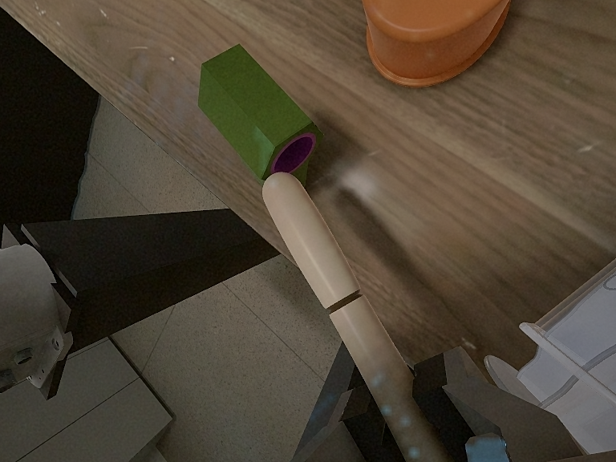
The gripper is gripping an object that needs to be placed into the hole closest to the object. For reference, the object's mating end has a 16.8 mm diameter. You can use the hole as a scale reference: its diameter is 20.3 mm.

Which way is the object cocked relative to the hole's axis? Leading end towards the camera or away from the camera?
away
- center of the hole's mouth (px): (293, 156)
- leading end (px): (274, 178)
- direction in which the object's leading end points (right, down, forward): [-0.47, -0.82, 0.33]
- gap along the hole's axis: 1.9 mm
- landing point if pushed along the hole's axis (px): (271, 174)
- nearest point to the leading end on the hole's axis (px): (296, 160)
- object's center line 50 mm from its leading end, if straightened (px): (355, 272)
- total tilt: 15 degrees
